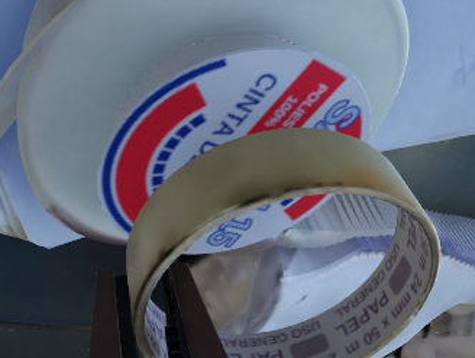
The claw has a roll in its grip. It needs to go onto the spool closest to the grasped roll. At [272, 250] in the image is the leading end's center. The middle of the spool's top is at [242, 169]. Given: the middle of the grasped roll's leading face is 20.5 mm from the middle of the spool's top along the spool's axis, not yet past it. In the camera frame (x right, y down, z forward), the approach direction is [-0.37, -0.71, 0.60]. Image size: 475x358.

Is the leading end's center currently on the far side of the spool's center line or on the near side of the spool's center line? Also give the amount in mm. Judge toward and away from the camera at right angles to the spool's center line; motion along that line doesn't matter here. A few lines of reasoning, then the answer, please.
Leading end at [272, 250], spool at [242, 169]
Gap along the axis ≈ 20.5 mm
Pushed straight on, it lands at [248, 194]
Its miss has a component of 26.0 px to the far side
Scale that way ≈ 2.1 px/mm
Offset = 26.0 / 2.1 = 12.4 mm
Answer: far side, 12.4 mm
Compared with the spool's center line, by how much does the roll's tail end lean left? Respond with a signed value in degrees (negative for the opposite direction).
+2
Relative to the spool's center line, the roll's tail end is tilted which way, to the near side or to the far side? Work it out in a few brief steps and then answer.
If it were straight, the roll would be seen about 60° from end-on
It's seen about 48° from end-on
Its tail end leans 60 - 48 = 12° to the near side, so its leading end points to the far side
Answer: near side
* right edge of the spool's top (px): [374, 112]
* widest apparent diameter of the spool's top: 289 px
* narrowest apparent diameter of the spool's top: 187 px
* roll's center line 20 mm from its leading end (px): [293, 305]
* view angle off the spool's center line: 52 degrees
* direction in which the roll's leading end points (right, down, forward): [-0.29, -0.58, 0.76]
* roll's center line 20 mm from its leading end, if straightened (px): [300, 312]
